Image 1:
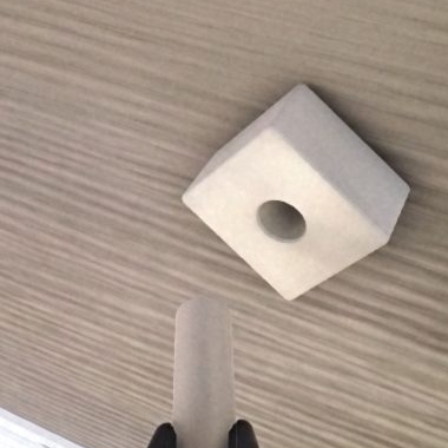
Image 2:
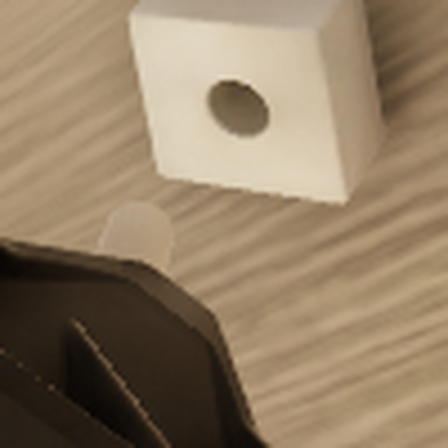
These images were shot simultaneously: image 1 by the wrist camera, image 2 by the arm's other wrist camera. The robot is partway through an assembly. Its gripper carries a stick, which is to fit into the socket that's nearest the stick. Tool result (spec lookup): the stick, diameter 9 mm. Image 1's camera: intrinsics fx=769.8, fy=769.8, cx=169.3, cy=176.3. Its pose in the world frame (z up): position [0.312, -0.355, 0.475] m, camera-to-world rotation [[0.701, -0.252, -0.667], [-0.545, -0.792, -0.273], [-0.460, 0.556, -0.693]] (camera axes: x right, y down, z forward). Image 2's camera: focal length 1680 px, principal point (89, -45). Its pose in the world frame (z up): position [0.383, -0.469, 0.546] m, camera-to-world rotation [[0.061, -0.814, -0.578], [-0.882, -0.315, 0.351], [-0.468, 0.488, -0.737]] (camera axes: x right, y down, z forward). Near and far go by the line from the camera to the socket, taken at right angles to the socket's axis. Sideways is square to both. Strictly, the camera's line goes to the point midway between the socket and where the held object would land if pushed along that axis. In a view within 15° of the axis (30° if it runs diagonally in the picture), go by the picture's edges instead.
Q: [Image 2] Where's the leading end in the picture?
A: (140, 232)
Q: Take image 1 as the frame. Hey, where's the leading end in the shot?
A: (203, 314)
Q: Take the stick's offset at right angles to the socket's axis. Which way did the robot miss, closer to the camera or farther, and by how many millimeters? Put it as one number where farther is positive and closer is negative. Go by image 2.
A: +3.0 mm
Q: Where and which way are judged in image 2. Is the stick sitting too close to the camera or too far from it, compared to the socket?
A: Too far
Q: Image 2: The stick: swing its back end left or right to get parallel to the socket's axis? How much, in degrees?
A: Left, 8 degrees
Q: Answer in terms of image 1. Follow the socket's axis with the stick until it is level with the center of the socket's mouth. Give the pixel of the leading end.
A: (264, 218)
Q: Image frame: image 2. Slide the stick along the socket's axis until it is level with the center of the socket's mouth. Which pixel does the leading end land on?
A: (222, 119)
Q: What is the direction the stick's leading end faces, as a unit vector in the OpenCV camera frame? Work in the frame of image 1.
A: [0.03, -0.63, 0.78]
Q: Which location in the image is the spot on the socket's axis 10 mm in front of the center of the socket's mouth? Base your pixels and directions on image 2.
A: (207, 150)
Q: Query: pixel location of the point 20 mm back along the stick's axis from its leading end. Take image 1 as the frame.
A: (204, 422)
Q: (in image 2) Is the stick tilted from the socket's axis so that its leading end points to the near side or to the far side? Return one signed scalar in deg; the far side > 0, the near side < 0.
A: 25
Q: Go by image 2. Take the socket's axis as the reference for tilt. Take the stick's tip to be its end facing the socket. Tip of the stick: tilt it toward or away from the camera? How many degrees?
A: Toward, 25°
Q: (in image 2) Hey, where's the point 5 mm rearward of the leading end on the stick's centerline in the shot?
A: (135, 248)
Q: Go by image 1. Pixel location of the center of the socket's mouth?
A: (280, 222)
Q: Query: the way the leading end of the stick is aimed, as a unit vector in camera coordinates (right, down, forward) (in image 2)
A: [0.16, -0.25, 0.95]
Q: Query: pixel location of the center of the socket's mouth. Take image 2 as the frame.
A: (236, 110)
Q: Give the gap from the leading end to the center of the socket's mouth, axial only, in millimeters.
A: 26.3 mm
